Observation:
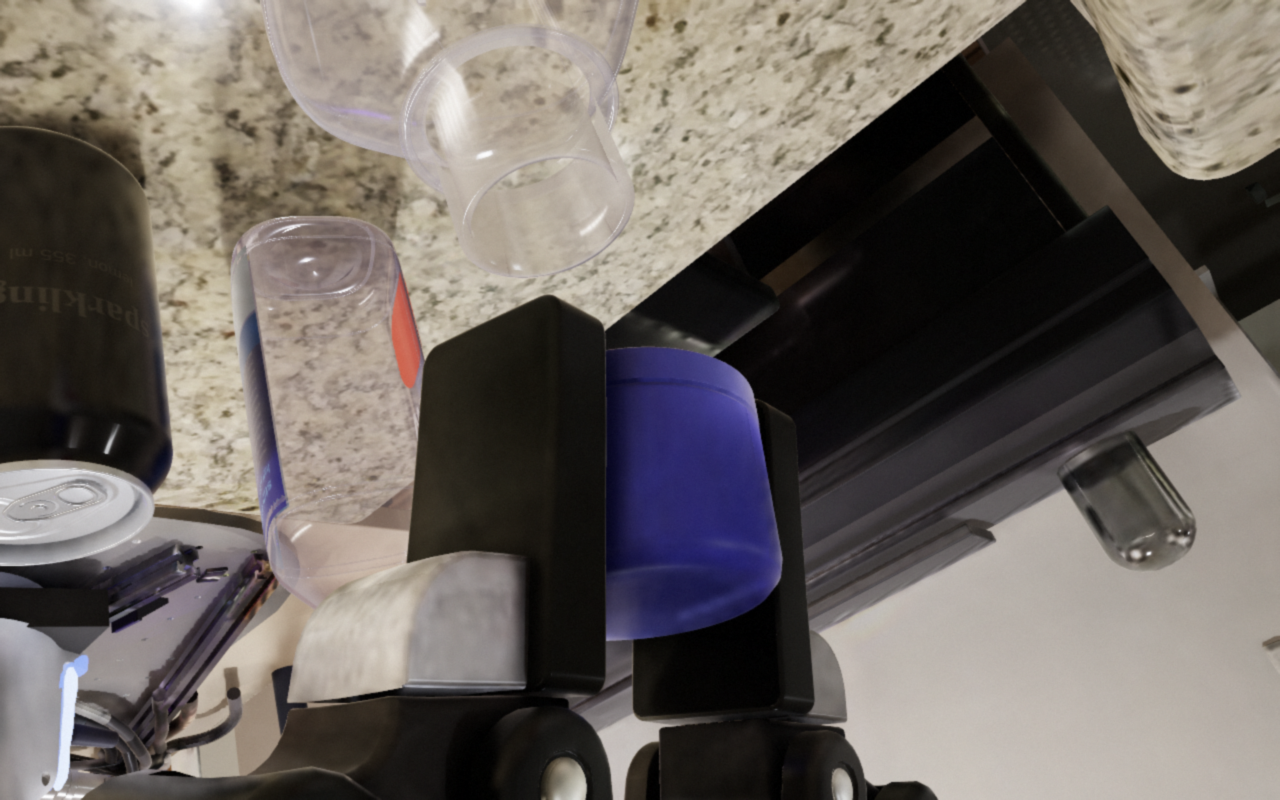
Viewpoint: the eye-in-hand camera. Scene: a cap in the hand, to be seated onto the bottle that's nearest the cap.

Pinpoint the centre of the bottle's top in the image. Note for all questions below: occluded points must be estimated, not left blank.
x=548, y=218

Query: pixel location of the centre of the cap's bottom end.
x=626, y=416

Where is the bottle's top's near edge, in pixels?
x=524, y=155

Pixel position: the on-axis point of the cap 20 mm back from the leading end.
x=644, y=577

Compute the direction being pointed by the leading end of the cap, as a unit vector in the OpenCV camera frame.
[-0.11, -0.86, 0.49]

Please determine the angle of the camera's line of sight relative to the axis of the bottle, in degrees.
50°

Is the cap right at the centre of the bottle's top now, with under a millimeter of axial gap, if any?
No

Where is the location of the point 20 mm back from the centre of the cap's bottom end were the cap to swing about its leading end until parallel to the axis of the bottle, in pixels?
x=683, y=569

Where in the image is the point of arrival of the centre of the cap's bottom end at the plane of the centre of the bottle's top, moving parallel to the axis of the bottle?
x=549, y=210

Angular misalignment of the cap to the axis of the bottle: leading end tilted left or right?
Right

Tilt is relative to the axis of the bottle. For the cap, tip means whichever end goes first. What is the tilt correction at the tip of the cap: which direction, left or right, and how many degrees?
Left, 12°

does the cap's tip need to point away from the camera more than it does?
no

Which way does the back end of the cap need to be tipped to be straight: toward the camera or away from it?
The back end needs to be tipped away from the camera.

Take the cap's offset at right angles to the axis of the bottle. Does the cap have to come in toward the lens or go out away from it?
out

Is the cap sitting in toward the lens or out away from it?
in
